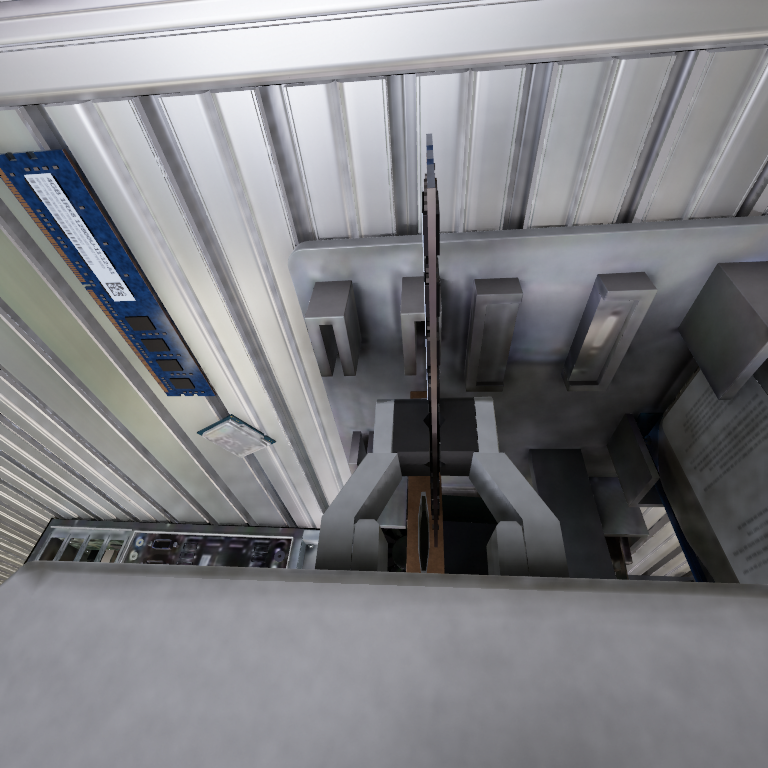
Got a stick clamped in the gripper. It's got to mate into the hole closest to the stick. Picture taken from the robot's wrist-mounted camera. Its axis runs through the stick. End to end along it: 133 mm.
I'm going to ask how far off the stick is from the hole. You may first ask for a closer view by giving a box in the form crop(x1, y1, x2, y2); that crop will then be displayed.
crop(280, 330, 590, 640)
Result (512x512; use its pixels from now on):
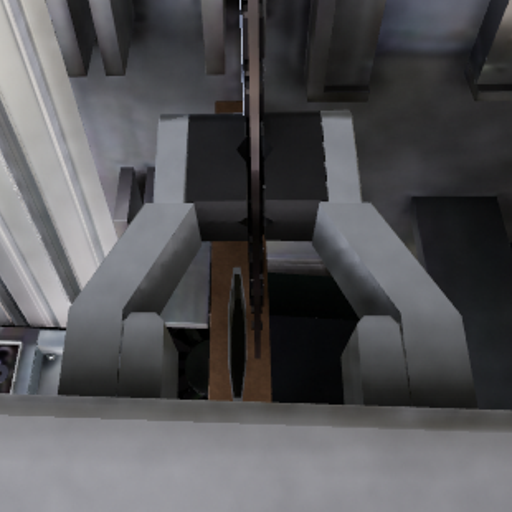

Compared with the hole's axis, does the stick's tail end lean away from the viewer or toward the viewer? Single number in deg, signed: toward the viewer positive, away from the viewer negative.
-4

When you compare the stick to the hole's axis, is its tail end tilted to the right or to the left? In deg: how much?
Left, 1°

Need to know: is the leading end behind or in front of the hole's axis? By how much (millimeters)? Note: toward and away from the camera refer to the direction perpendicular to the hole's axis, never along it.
Behind, 6.5 mm

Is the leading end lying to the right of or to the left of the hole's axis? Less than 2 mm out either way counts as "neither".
Right

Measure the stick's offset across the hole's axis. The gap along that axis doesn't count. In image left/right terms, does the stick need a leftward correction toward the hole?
Yes

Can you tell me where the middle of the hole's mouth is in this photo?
(237, 332)

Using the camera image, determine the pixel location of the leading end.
(256, 299)

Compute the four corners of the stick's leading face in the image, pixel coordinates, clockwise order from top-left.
(252, 246), (257, 246), (260, 359), (254, 359)

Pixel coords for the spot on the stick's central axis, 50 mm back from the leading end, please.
(254, 176)

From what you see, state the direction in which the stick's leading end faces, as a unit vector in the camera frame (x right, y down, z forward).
[0.09, 0.70, 0.71]

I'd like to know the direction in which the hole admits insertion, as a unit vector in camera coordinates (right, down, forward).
[0.09, 0.65, 0.75]

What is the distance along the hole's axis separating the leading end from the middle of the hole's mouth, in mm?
4.7 mm

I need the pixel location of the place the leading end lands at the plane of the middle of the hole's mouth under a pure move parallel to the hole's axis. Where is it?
(256, 307)

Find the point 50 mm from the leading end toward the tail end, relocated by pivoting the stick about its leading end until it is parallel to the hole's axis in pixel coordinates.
(257, 191)

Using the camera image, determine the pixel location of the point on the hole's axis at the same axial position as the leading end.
(236, 324)
